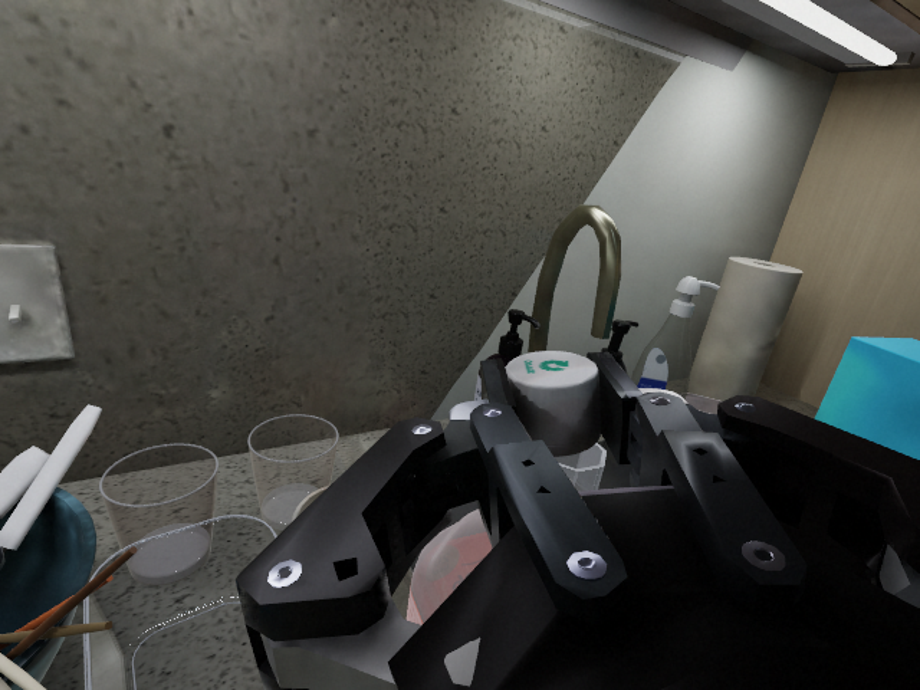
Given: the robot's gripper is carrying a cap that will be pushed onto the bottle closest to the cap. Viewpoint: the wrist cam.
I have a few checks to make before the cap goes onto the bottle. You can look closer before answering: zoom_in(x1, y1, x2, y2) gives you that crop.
zoom_in(440, 340, 680, 580)
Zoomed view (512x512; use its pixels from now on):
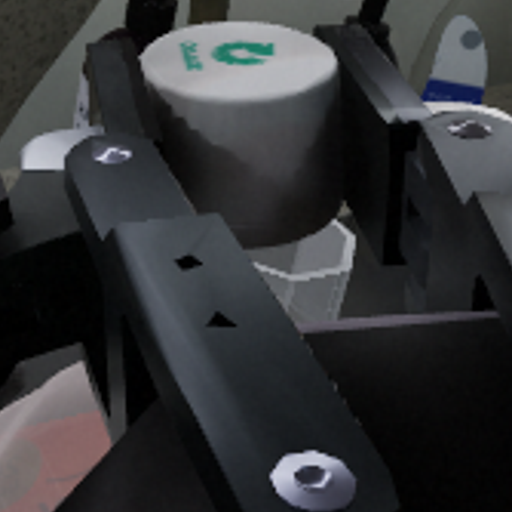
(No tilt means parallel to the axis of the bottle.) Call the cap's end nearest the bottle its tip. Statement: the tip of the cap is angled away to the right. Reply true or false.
true
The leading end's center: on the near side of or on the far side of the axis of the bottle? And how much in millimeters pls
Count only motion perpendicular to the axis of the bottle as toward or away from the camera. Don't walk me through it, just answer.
near side, 3 mm
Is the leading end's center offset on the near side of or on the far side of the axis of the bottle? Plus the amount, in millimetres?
near side, 3 mm
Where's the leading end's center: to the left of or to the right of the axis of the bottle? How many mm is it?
left, 7 mm
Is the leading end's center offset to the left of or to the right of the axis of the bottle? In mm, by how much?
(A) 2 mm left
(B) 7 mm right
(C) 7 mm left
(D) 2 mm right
C
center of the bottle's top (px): [274, 229]
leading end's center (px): [236, 191]
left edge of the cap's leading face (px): [136, 180]
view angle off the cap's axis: 58.9°
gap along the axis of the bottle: 7 mm
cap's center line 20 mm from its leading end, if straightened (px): [262, 77]
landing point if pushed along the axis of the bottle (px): [228, 227]
